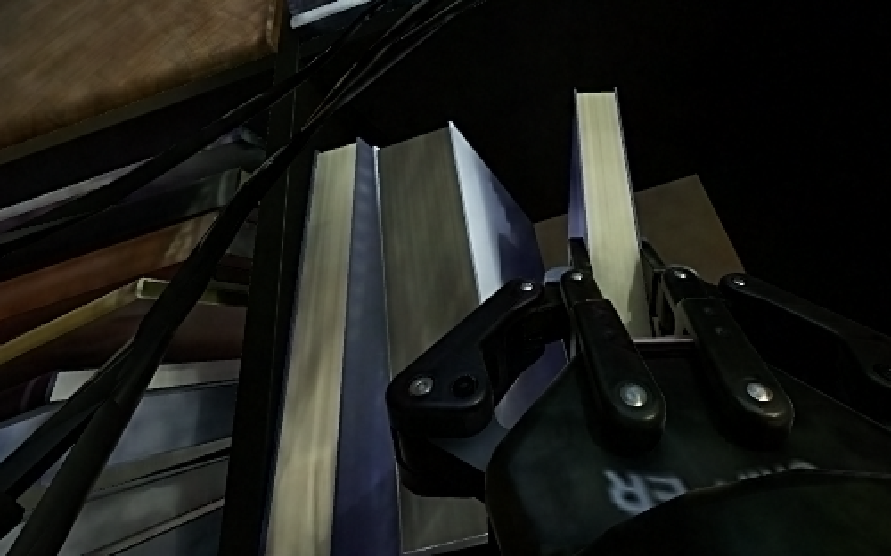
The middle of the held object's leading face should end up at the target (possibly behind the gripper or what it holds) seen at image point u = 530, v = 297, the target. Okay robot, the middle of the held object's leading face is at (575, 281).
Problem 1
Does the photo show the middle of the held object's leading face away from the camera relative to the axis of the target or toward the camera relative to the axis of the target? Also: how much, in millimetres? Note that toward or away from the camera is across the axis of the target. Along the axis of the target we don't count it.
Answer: Can't tell exactly from this view: probably between 28.0 mm toward and 2.0 mm away. I'd look again from closer, or from another side.

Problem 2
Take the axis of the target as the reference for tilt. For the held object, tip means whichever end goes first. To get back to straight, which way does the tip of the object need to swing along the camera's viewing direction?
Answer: Away from the camera

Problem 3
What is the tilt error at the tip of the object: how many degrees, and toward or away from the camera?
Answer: 7° toward the camera

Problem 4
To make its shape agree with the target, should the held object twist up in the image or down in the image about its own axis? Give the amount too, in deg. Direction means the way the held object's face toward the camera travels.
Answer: 6° down

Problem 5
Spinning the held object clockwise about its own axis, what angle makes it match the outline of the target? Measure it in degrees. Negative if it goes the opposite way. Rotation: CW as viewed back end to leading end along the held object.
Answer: -6

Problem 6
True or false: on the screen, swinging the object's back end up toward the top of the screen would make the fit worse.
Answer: False

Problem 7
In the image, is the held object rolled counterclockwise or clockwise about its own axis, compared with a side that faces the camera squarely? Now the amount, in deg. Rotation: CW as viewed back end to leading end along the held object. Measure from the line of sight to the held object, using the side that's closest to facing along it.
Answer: 13° clockwise
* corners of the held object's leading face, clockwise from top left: (574, 82), (601, 447), (576, 400), (568, 233)
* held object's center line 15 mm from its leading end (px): (595, 281)
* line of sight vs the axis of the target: 78°
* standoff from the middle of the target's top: 40.0 mm
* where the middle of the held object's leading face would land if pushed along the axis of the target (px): (526, 296)
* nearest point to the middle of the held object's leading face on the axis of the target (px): (577, 283)
